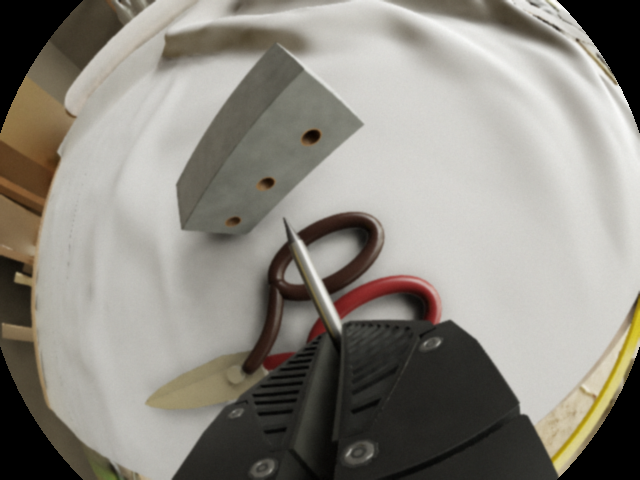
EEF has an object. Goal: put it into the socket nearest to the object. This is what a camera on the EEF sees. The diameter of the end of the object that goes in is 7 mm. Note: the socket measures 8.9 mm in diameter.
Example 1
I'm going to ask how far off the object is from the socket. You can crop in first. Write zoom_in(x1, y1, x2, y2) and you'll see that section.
zoom_in(220, 160, 340, 280)
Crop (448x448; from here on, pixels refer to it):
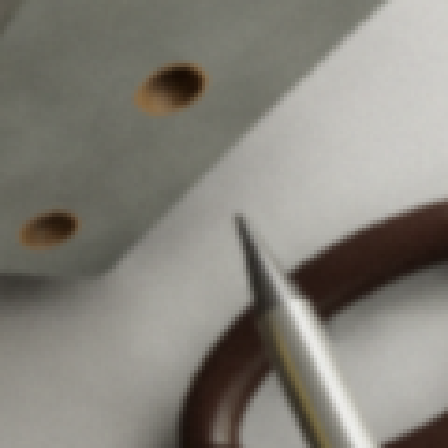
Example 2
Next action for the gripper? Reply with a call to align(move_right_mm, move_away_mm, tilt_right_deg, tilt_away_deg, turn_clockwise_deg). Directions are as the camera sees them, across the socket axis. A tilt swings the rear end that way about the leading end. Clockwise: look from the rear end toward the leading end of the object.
align(-1.9, -0.1, -1, -4, 0)
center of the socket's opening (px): x=171, y=89
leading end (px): x=238, y=212
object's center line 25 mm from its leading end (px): x=321, y=397
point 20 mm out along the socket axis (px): x=220, y=209
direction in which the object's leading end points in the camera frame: [-0.42, -0.87, 0.26]
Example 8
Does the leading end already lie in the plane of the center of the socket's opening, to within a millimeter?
no
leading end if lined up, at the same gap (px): x=224, y=218
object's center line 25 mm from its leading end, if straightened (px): x=317, y=394
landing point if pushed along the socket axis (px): x=185, y=84
